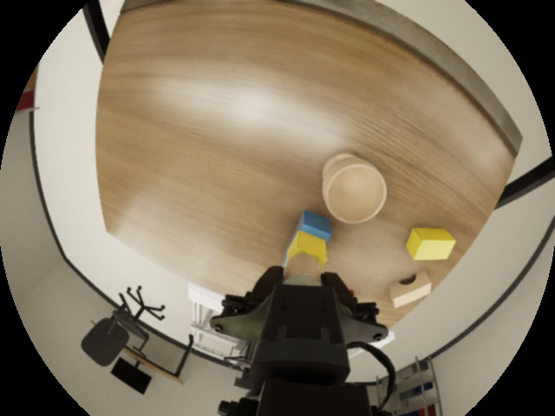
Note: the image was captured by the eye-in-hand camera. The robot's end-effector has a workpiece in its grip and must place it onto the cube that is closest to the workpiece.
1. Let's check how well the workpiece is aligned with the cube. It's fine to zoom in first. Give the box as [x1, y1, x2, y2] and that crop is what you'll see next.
[260, 210, 360, 310]
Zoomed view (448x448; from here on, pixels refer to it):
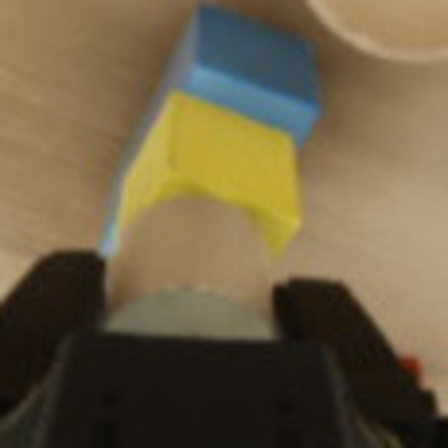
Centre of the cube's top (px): (203, 247)
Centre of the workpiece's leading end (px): (190, 260)
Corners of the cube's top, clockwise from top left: (166, 170), (304, 221), (234, 313), (107, 269)
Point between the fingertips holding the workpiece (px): (188, 305)
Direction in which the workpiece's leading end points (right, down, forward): [0.13, -0.28, 0.95]
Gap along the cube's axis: 3.8 mm
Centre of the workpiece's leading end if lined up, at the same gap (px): (202, 260)
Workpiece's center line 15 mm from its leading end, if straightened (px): (186, 315)
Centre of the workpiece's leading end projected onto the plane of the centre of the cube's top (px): (191, 247)
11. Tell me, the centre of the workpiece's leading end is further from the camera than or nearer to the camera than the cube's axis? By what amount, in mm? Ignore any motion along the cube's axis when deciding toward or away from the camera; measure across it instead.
0.0 mm
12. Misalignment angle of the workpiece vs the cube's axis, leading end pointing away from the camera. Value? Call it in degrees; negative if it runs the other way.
10
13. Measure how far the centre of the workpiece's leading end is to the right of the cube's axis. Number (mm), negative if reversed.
-2.4
